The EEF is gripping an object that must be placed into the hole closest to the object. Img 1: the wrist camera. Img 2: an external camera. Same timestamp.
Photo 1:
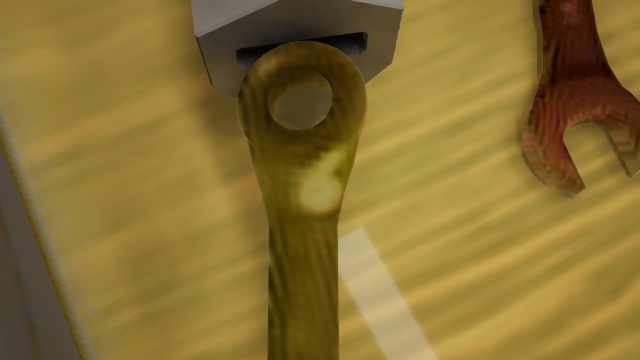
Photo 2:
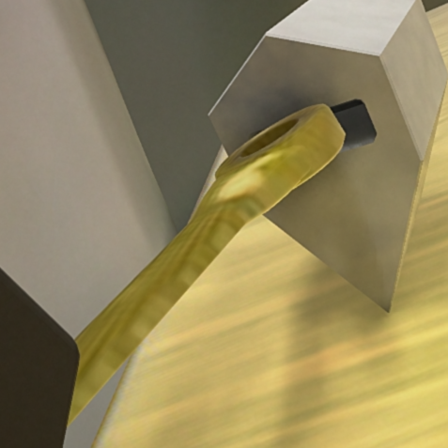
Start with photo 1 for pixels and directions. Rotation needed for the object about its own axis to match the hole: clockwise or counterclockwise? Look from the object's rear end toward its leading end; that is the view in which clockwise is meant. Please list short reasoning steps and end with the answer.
Across its leading end, its midline runs from x=272, y=49 to x=333, y=44
Matched to the hole, that would run from x=271, y=47 to x=333, y=47
So it's rolled about 9° counterclockwise
=> Clockwise
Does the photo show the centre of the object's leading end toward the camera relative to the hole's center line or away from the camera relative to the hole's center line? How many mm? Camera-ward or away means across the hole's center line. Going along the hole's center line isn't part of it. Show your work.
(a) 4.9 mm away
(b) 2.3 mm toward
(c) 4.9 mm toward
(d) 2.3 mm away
Photo 1: leading end at x=302, y=47, hole at x=302, y=51
Photo 2: leading end at x=306, y=127, hole at x=310, y=137
Let g be the gap along the axis, d the offset away from photo 1's camera, and s the offset to the right in photo 1
s ≈ 0.3 mm
In photo 1 it looks -0.7 mm out along the axis: 0.89 g + 0.46 d = -0.7
In photo 2 it looks -1.8 mm across the axis (right is positive): 0.86 d + 0.52 s = -1.8
Solving: g = 0.4 mm, d = -2.3 mm
=> b
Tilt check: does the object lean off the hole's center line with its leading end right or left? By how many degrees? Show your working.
Leading end at x=302, y=47
30 mm back along its center line: x=303, y=207
If it were straight, that would be at x=328, y=205
The difference has a component of 25.0 px left
At about 5.91 px/mm, that's 25.0 / 5.91 = 4.2 mm
Its rear end leans asin(4.2 / 30) = 8° that way, so its leading end points right
=> Right, 8°
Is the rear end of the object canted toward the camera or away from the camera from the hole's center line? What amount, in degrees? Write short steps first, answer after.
Leading end at x=302, y=47
30 mm back along its center line: x=303, y=207
If it were straight, that would be at x=328, y=205
The difference has a component of 0.3 px away from the camera
At about 1.56 px/mm, that's 0.3 / 1.56 = 0.2 mm
Its rear end leans asin(0.2 / 30) = 0° that way
=> 0°
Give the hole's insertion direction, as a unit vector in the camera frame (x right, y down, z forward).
[-0.15, -0.94, 0.30]
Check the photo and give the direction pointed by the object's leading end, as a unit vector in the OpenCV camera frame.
[-0.01, -0.96, 0.29]
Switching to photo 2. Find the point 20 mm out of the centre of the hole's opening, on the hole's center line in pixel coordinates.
x=277, y=185
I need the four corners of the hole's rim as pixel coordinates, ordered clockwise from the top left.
x=245, y=134, x=361, y=96, x=380, y=140, x=264, y=174
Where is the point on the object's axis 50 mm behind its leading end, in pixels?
x=150, y=295
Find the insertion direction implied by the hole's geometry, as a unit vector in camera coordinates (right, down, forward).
[0.29, -0.40, 0.87]
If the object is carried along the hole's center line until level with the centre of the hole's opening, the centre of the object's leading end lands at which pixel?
x=306, y=126
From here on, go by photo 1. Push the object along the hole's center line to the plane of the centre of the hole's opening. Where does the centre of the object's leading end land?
x=302, y=45
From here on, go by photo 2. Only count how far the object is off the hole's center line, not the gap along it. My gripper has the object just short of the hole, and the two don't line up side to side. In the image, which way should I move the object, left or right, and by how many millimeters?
Right, 0.8 mm
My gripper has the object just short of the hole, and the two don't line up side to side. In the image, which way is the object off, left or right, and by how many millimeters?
Left, 0.8 mm
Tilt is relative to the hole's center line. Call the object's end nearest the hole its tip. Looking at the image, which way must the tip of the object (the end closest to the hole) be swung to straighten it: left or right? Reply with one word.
left
